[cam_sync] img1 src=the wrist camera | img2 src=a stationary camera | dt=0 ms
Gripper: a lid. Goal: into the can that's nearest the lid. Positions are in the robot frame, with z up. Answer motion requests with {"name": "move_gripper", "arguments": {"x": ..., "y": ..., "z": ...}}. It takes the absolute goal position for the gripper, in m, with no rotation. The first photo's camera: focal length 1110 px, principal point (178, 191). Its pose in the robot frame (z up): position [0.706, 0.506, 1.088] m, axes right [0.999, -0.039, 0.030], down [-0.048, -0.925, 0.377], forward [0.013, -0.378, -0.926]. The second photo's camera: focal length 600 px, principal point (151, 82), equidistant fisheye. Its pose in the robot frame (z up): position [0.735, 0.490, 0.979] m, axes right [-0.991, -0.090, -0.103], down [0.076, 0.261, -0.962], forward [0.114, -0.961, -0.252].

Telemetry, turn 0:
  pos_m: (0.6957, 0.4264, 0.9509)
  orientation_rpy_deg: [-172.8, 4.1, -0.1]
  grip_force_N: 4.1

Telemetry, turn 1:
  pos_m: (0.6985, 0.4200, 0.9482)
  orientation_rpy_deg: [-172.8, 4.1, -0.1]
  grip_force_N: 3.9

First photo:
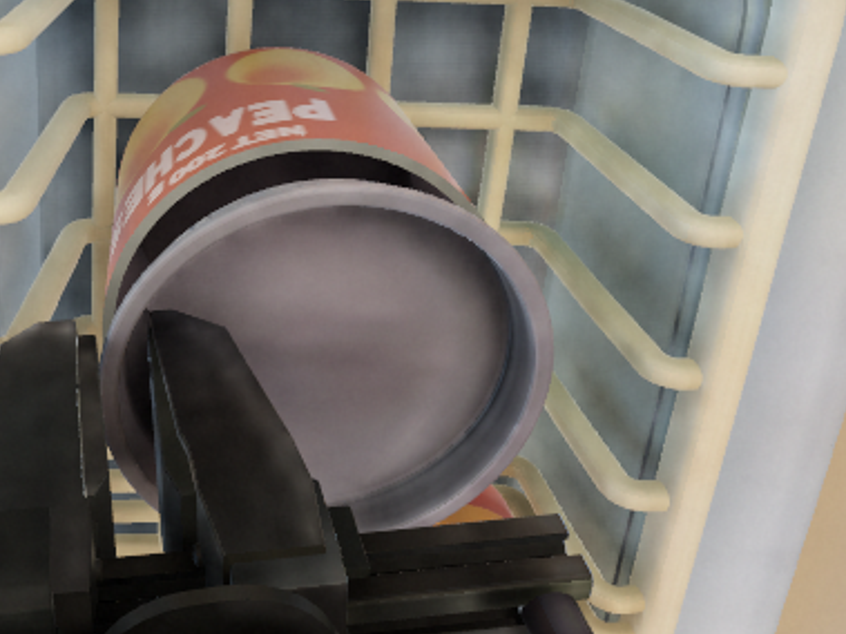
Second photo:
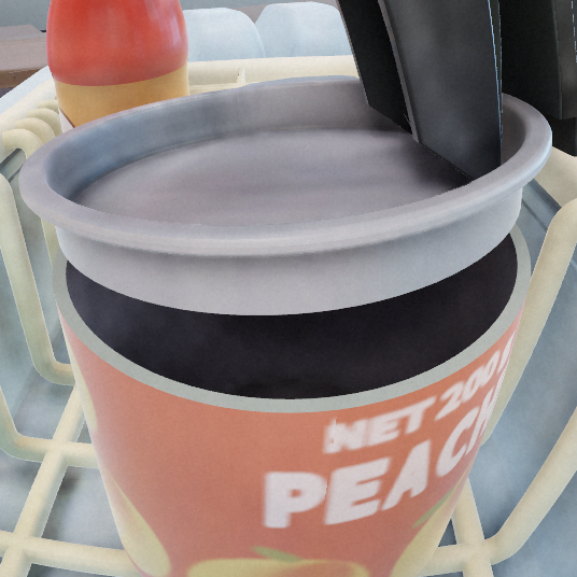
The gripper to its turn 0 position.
{"name": "move_gripper", "arguments": {"x": 0.6957, "y": 0.4264, "z": 0.9509}}
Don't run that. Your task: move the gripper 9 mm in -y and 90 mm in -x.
{"name": "move_gripper", "arguments": {"x": 0.6085, "y": 0.4110, "z": 0.9482}}
